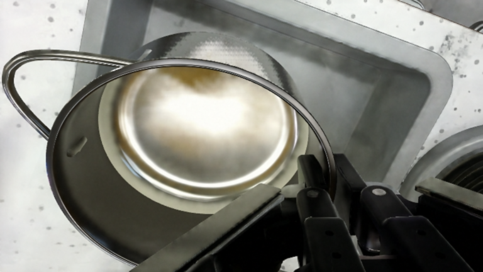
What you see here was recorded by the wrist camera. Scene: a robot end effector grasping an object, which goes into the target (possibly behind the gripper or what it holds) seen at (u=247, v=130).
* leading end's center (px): x=207, y=125
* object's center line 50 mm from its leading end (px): x=196, y=179
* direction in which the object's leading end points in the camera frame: [0.02, -0.55, 0.84]
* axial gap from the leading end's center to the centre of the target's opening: 39.7 mm
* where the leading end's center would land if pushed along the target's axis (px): x=212, y=107
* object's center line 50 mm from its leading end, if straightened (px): x=197, y=159

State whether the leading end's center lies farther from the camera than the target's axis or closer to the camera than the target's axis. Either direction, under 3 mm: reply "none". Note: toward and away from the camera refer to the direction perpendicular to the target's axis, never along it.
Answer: closer

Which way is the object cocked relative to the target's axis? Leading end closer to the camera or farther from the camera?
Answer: closer
